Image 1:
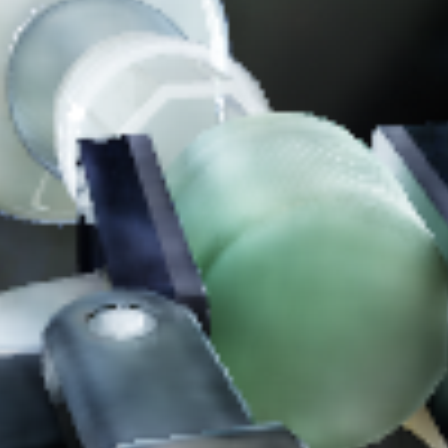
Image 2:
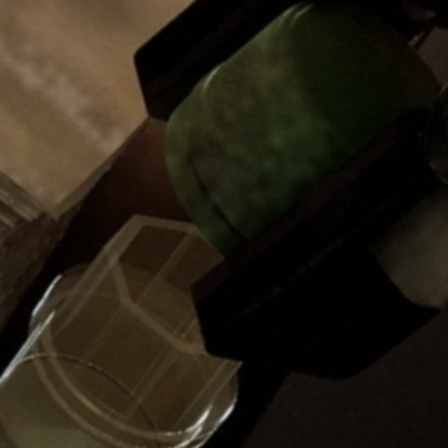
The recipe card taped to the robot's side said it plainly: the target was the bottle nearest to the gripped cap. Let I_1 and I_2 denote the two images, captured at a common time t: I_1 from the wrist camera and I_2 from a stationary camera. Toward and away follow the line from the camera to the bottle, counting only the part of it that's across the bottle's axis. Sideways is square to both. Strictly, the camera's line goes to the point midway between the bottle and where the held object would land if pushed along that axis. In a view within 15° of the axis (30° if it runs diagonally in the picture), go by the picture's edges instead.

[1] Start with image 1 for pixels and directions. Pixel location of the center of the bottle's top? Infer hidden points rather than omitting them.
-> [199, 174]
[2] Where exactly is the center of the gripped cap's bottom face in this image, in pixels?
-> [270, 231]
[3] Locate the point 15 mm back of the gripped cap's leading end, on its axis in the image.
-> [306, 304]
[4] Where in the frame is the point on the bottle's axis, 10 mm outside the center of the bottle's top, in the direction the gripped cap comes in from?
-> [229, 200]
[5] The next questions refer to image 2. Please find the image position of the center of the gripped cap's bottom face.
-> [254, 193]
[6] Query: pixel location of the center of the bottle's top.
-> [188, 286]
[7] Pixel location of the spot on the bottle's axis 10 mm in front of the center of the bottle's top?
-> [233, 227]
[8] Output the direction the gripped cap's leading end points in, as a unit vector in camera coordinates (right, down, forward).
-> [-0.61, 0.53, 0.59]
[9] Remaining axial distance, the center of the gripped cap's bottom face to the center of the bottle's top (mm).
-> 12.2 mm
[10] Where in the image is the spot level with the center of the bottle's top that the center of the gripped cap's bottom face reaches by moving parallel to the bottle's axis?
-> [200, 264]
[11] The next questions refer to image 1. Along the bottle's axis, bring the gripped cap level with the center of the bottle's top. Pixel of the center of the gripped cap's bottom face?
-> [232, 198]
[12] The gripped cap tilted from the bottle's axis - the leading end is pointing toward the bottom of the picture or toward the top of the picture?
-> Up
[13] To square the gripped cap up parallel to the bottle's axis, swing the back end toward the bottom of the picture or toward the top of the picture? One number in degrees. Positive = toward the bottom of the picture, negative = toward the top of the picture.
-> -8.1
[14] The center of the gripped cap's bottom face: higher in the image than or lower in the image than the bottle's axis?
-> Lower
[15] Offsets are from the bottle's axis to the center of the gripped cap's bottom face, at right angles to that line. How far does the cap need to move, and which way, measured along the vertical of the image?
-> 2.6 mm toward the top
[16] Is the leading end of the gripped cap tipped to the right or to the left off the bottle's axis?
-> Right
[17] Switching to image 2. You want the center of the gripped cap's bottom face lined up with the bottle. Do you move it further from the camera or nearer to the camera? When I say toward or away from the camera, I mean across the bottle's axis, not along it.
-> Nearer
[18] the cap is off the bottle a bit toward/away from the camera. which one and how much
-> away, 4.4 mm
